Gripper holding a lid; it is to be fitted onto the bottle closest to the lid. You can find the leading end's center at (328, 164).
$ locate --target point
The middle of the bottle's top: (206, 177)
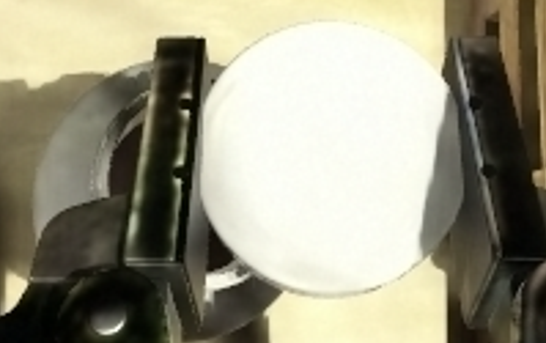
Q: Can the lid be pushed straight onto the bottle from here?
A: No. Swing the lid's tail end 16° right and 2° down in the image, pivoting on its leading end. Shift the lid 17 mm left and 1 mm down in the image. Then slide it straight on.
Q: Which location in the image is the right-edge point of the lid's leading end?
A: (456, 162)
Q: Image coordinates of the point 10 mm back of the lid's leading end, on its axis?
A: (331, 150)
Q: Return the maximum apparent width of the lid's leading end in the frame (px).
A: 258 px
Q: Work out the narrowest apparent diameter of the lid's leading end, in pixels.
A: 253 px
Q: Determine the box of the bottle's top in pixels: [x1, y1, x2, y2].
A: [97, 75, 306, 287]
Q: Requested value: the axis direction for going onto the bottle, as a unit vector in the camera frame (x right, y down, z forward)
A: [-0.29, 0.27, 0.92]
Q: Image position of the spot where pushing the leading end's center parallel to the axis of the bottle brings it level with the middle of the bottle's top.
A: (302, 175)
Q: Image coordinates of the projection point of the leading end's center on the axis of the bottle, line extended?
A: (221, 165)
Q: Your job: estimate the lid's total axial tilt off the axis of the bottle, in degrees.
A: 16°
